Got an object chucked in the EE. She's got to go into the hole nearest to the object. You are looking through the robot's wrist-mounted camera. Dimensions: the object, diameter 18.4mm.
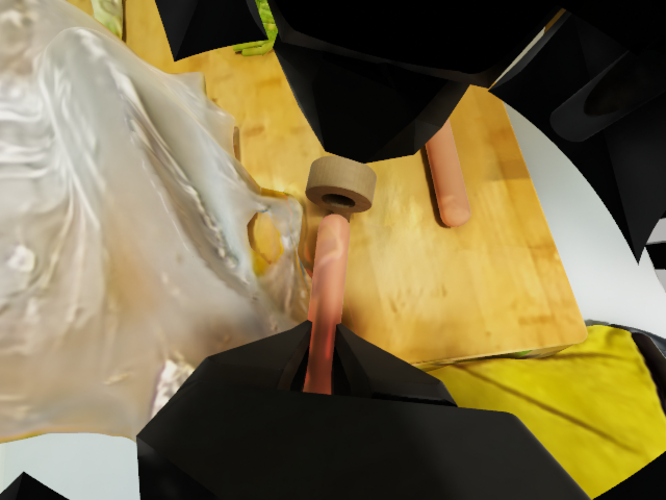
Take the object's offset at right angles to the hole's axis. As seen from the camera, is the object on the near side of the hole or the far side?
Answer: far
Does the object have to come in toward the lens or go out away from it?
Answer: in
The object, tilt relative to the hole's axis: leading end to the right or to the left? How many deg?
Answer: 5 deg left
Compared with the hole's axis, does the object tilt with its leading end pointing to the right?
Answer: No
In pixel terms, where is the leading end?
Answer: x=336, y=214
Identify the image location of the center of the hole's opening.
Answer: x=338, y=201
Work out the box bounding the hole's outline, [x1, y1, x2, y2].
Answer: [321, 193, 355, 207]
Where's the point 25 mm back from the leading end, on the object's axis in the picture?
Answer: x=331, y=256
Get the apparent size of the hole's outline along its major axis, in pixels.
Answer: 35
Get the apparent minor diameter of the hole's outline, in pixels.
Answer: 12
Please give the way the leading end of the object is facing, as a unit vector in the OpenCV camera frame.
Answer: [0.11, -0.99, 0.10]
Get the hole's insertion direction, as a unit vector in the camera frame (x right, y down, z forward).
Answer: [0.19, -0.97, 0.12]
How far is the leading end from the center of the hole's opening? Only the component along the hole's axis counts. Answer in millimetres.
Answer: 7 mm
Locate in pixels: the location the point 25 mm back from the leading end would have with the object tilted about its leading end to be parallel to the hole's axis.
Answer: x=327, y=255
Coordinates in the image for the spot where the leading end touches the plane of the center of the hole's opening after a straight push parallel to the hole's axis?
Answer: x=338, y=203
